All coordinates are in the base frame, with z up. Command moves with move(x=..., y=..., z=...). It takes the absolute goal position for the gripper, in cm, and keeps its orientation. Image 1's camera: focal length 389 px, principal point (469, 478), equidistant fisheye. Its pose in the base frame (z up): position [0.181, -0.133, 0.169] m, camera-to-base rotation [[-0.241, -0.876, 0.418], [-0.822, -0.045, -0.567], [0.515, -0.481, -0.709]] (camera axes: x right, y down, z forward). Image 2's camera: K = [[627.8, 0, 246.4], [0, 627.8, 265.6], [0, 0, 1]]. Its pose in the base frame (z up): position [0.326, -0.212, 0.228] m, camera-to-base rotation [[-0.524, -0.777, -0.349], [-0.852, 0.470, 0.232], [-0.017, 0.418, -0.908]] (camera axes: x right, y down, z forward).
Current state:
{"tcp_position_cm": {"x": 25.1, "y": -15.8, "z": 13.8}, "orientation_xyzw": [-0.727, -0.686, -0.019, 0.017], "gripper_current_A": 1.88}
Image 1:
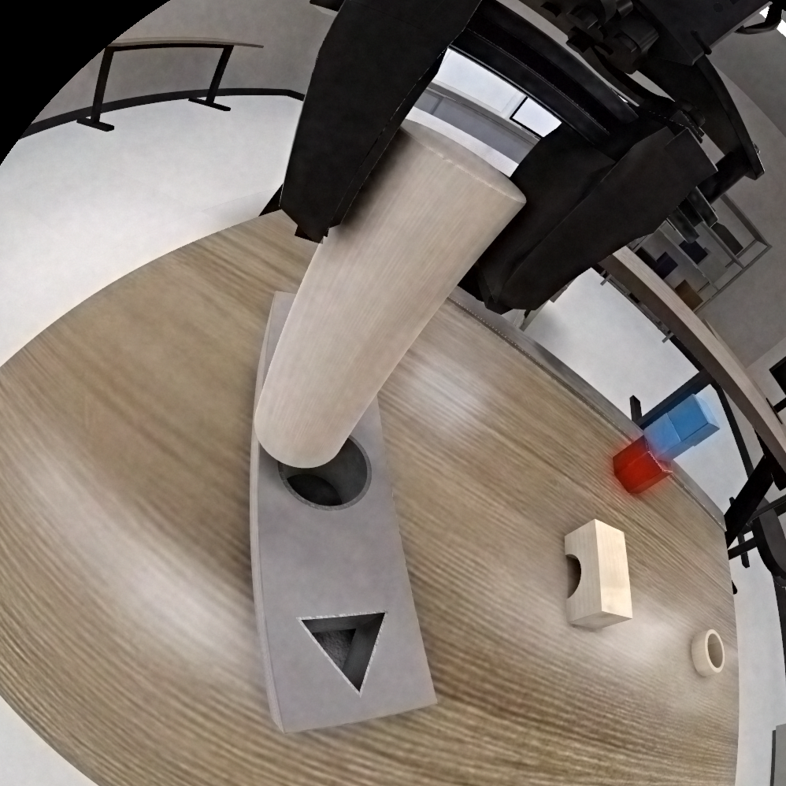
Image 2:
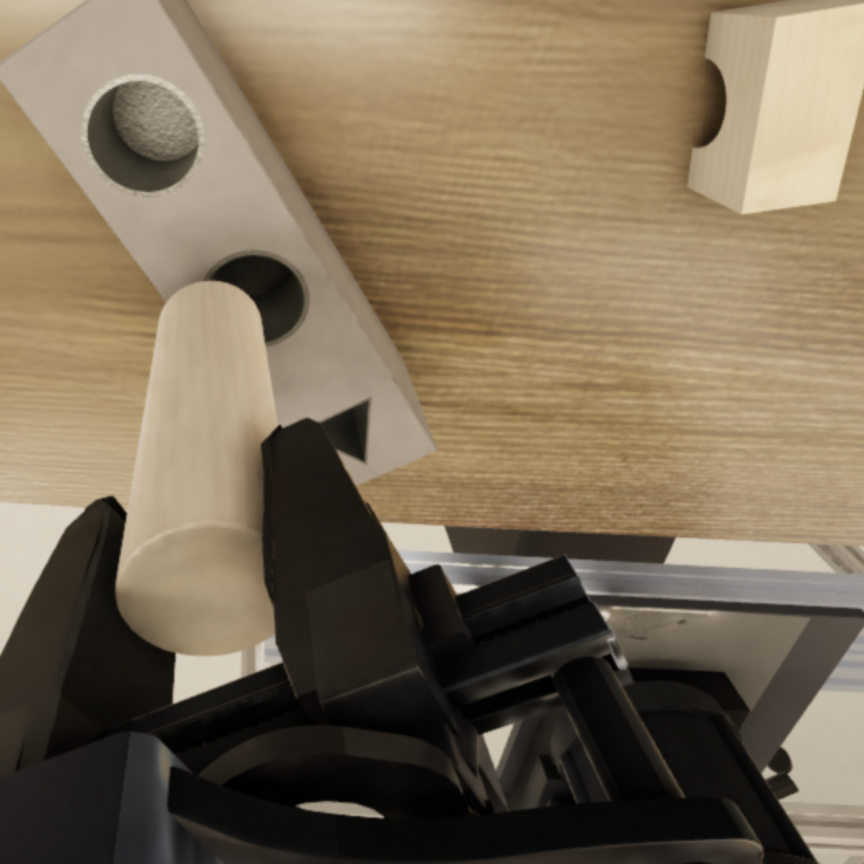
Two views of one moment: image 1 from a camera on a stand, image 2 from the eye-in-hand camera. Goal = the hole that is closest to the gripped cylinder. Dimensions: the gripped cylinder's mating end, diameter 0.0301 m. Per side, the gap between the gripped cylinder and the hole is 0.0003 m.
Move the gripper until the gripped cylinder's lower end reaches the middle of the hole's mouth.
move(x=24.6, y=-17.0, z=12.5)

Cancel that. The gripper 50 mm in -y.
move(x=25.1, y=-20.8, z=13.8)
